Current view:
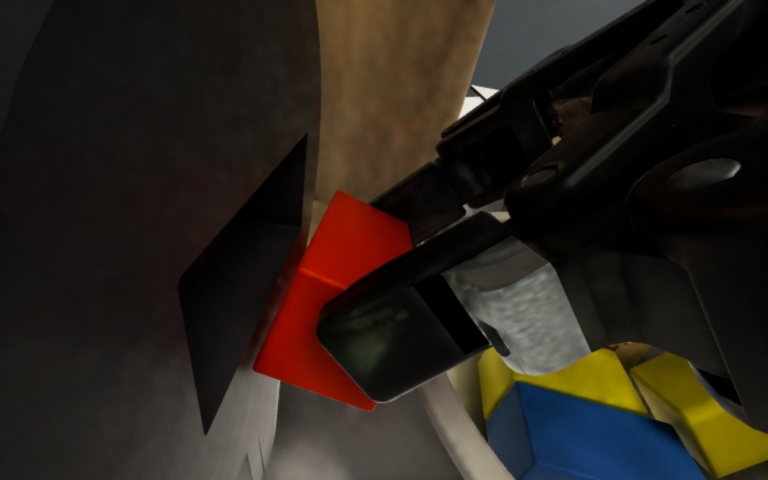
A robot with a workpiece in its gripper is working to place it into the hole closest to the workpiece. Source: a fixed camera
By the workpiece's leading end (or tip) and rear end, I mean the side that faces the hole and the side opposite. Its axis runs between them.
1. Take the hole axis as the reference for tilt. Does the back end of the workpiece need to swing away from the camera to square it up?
No
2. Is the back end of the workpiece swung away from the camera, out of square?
Yes
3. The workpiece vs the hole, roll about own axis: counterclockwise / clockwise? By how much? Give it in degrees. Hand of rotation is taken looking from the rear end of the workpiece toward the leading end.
Clockwise, 9 deg
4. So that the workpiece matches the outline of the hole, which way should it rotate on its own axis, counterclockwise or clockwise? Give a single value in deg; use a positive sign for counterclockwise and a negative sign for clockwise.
9
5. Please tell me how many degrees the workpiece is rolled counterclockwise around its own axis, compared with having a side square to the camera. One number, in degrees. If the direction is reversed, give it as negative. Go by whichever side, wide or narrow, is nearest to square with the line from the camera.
28
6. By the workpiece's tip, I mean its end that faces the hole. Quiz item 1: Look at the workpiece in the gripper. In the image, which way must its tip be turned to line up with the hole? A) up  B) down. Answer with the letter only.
B
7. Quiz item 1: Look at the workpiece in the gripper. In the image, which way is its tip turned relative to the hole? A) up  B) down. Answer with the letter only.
A
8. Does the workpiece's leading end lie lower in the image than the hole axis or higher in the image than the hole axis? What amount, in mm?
Lower, 2.2 mm
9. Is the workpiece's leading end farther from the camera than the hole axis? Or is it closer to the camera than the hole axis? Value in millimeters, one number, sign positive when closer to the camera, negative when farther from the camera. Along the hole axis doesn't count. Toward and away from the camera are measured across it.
-22.4
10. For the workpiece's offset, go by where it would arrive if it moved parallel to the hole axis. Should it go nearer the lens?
Yes
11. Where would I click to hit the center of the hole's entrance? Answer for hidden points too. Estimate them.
(270,241)
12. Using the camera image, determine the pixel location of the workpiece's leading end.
(304,256)
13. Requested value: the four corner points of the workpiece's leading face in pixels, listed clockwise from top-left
(337,188), (308,251), (249,372), (296,267)
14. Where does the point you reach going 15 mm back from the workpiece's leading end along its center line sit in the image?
(354,278)
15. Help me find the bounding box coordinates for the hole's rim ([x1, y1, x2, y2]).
[176, 131, 307, 438]
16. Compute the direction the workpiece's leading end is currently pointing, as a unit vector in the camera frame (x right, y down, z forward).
[-0.89, -0.41, -0.18]
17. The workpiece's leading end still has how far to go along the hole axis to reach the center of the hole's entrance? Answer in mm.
4.1 mm
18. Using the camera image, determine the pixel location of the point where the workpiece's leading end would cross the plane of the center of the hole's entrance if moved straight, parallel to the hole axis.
(289,254)
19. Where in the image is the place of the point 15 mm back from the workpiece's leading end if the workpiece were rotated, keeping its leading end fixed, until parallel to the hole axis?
(358,265)
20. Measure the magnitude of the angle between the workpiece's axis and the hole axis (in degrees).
16 deg
